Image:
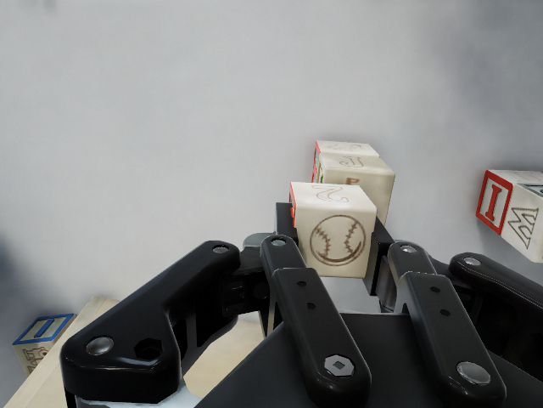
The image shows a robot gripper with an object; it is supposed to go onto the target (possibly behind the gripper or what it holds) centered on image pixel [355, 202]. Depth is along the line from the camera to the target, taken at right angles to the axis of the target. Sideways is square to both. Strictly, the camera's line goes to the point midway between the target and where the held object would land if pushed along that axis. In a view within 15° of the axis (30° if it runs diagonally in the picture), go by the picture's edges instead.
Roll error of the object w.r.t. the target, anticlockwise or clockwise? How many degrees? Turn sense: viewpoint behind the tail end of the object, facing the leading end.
1° anticlockwise
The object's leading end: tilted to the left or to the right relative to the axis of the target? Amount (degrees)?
3° left
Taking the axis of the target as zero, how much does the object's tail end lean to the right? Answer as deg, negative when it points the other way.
3
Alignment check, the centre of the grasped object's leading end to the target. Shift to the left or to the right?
right
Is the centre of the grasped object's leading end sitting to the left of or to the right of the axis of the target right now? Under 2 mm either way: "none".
left
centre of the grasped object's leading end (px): (321, 214)
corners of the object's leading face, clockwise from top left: (290, 180), (359, 184), (350, 246), (285, 243)
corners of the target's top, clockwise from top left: (325, 166), (396, 173), (383, 235), (316, 229)
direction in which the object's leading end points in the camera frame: [-0.02, -0.34, 0.94]
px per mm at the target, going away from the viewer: 2.1
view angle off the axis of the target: 23°
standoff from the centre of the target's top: 2.5 mm
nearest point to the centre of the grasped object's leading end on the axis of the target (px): (356, 204)
